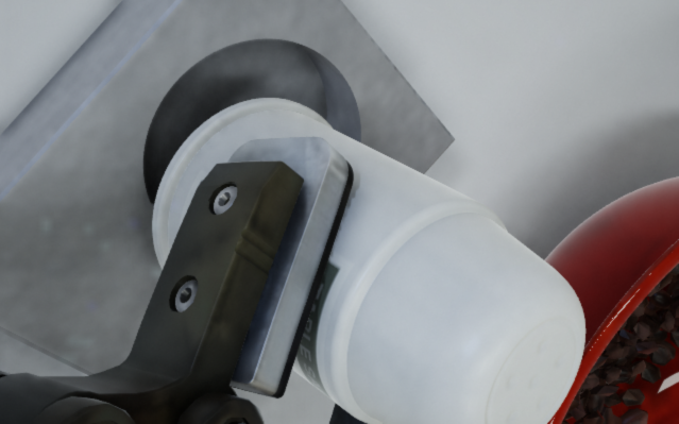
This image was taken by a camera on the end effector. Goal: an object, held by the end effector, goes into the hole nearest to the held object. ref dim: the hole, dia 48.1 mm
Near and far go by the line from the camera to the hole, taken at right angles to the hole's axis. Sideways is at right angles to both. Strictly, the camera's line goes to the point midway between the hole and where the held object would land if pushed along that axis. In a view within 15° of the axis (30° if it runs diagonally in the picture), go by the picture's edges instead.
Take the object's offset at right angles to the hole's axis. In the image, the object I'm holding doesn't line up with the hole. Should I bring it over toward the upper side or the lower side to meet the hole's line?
upper

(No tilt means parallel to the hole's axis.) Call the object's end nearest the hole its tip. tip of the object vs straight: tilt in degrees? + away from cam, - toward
-5°

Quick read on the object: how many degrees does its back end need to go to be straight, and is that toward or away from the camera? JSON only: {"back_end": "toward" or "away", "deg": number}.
{"back_end": "toward", "deg": 5}

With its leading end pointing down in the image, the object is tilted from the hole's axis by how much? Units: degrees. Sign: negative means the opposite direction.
9

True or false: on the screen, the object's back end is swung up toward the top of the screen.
True
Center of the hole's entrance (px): [259, 155]
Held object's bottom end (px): [254, 206]
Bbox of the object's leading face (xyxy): [151, 96, 342, 307]
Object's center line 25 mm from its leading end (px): [328, 253]
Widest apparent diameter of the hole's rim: 234 px
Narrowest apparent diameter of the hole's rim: 202 px
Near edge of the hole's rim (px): [182, 74]
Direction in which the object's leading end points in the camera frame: [-0.61, -0.34, 0.71]
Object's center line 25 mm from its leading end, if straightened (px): [307, 263]
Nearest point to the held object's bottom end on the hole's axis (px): [269, 164]
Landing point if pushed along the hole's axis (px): [245, 196]
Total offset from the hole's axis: 9 mm
